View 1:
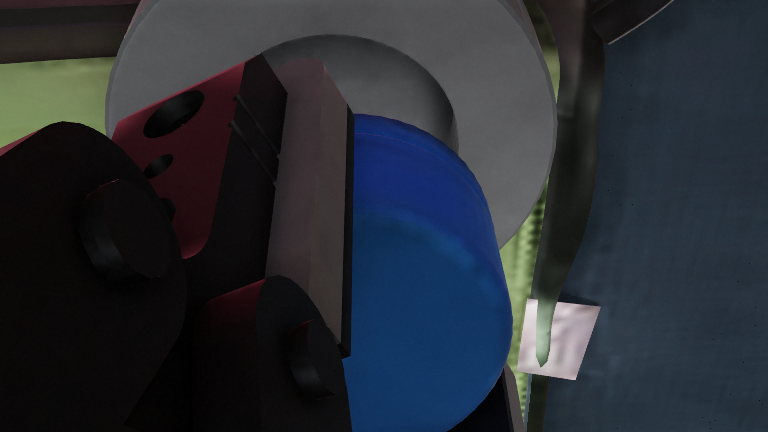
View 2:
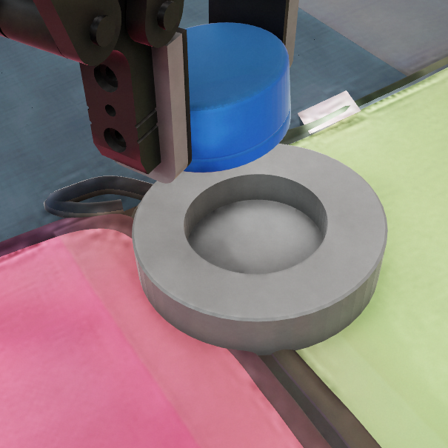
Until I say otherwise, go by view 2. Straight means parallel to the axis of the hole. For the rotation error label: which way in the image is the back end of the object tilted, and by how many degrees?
Left, 2°
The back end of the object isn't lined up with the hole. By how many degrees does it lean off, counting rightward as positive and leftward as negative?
-2°
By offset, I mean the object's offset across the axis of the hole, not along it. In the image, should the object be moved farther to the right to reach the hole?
Yes
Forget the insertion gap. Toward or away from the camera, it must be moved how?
Away from the camera
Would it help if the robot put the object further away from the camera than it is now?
Yes
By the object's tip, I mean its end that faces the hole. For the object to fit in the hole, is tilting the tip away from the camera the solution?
Yes
